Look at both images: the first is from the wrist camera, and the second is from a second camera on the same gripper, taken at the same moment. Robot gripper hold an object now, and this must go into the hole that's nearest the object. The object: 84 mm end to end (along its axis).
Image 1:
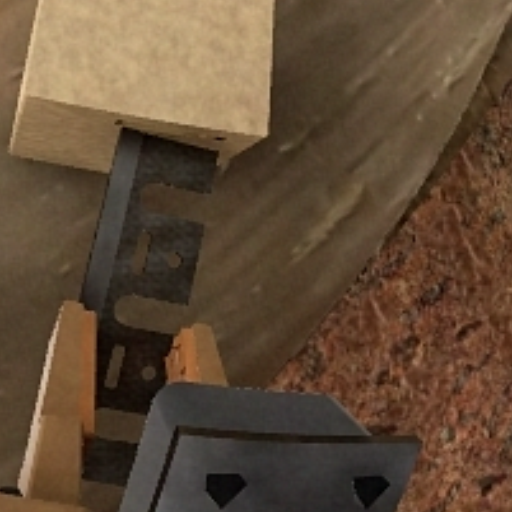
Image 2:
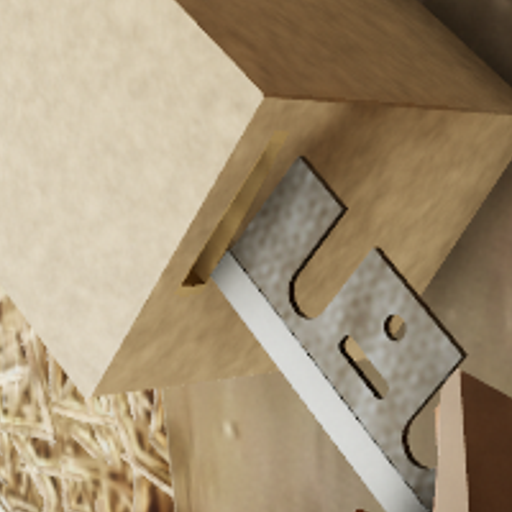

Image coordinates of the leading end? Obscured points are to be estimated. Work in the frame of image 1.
[169, 139]
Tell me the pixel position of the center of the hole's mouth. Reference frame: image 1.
[170, 131]
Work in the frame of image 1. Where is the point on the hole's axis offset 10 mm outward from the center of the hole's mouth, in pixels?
[166, 172]
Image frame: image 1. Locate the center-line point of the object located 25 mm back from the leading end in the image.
[148, 240]
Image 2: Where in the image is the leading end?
[257, 217]
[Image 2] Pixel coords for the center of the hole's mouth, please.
[234, 216]
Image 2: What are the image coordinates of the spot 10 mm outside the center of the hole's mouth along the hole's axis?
[273, 261]
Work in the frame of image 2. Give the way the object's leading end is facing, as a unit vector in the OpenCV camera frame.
[-0.60, -0.69, 0.41]
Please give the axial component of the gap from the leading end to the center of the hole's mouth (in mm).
1.2
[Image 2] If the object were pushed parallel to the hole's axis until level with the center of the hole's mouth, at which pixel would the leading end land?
[252, 211]
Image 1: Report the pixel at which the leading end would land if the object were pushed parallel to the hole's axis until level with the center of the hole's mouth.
[170, 135]
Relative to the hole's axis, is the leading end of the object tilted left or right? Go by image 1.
right
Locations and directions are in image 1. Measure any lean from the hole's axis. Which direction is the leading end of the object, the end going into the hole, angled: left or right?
right
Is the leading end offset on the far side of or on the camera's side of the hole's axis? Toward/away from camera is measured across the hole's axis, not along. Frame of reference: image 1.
far side
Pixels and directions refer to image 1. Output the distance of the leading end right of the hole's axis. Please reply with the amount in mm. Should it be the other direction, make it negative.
-0.1
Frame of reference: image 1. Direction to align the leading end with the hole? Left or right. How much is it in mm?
0.1 mm right
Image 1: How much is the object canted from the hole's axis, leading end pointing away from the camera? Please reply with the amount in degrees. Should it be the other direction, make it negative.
-1
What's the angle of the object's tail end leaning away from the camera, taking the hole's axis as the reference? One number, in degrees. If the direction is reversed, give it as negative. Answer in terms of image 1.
1
